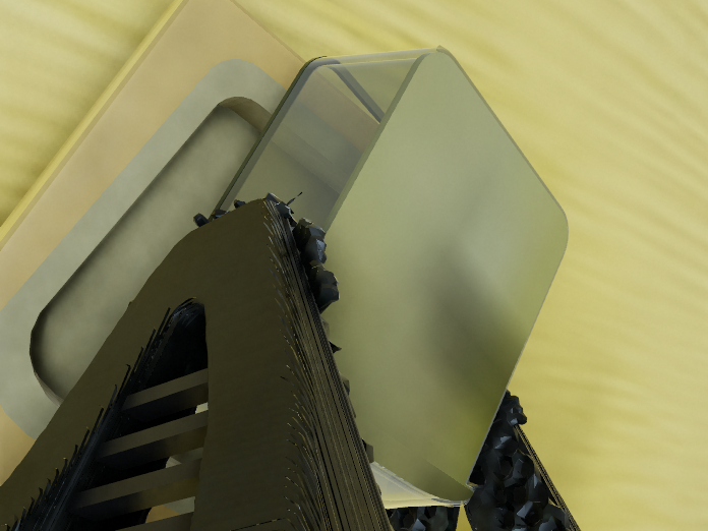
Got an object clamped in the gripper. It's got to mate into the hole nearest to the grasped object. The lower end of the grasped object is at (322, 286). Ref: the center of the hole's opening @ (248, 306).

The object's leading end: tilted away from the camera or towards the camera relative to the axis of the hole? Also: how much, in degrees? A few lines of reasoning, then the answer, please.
Leading end at (322, 286)
20 mm back along its center line: (415, 307)
If it were straight, that would be at (381, 301)
The difference has a component of 37.3 px away from the camera
At about 6.19 px/mm, that's 37.3 / 6.19 = 6.0 mm
Its back end leans asin(6.0 / 20) = 17° that way, so its leading end points towards the camera
=> Towards, 17 deg

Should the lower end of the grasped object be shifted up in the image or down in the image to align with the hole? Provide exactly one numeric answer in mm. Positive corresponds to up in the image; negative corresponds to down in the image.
-6.8

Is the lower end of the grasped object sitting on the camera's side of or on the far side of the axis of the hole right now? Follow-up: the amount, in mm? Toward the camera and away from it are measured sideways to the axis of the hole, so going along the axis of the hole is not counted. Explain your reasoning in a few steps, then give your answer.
Leading end at (322, 286), hole at (248, 306)
Gap along the axis ≈ 17.6 mm
Pushed straight in, it lands at (283, 276)
Its miss has a component of 23.7 px away from the camera
Scale that way ≈ 5.3 px/mm
Offset = 23.7 / 5.3 = 4.5 mm
=> Far side, 4.5 mm
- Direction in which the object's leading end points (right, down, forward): [-0.72, -0.10, 0.69]
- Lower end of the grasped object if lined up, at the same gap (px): (284, 320)
